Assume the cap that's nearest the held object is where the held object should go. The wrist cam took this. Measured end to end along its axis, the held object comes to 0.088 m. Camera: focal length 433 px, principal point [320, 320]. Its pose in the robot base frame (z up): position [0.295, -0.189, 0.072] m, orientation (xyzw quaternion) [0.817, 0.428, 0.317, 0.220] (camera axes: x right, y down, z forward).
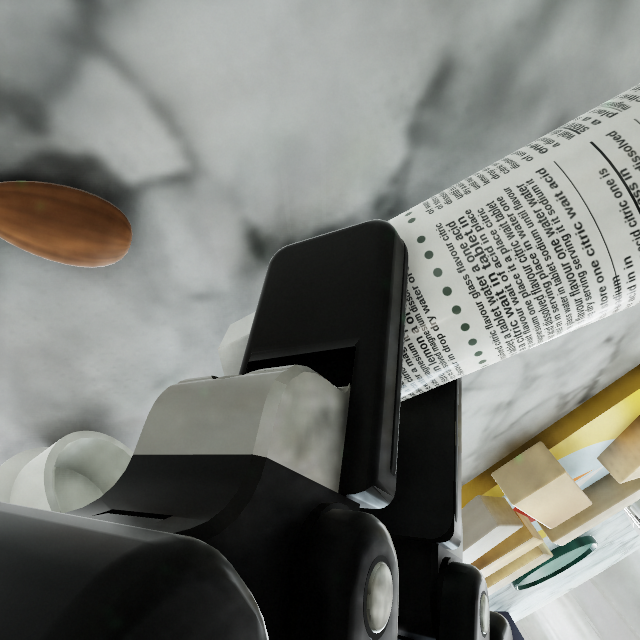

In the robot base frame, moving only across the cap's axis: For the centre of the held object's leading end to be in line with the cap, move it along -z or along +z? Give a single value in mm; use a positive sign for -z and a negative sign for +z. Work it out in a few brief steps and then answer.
Move toward the bottom of the picture ≈ -0.2 mm, along [0.69, 0.07, 0.72]
Move to the far side ≈ 1.5 mm, along [0.72, 0.02, -0.69]
z: -0.2 × 0.72 + 1.5 × -0.69 = -1.2 mm
Answer: 1.2

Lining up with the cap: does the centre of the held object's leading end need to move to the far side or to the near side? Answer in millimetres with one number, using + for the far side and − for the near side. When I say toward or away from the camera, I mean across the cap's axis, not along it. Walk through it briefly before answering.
Leading end at [257, 380], cap at [108, 490]
Gap along the axis ≈ 39.8 mm
Pushed straight in, it lands at [104, 494]
Its miss has a component of 5.6 px to the near side
Scale that way ≈ 3.6 px/mm
Offset = 5.6 / 3.6 = 1.6 mm
Answer: 1.6

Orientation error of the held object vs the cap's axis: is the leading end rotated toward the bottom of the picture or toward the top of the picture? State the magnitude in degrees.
up, 10°

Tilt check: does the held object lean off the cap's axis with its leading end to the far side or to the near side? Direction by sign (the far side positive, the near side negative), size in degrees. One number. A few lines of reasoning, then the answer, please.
If it were straight, the held object would be seen about 72° from end-on
It's seen about 63° from end-on
Its rear end leans 72 - 63 = 9° to the near side, so its leading end points to the far side
Answer: 9

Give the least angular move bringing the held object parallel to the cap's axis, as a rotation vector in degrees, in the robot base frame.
[-14, -1, 0]

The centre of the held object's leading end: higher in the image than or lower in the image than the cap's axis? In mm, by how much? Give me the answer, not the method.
lower, 0.2 mm

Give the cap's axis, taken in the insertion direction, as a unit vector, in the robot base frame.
[0.07, -1.00, 0.04]
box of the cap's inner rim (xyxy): [52, 437, 154, 551]
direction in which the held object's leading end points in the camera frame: [-0.86, 0.43, 0.28]
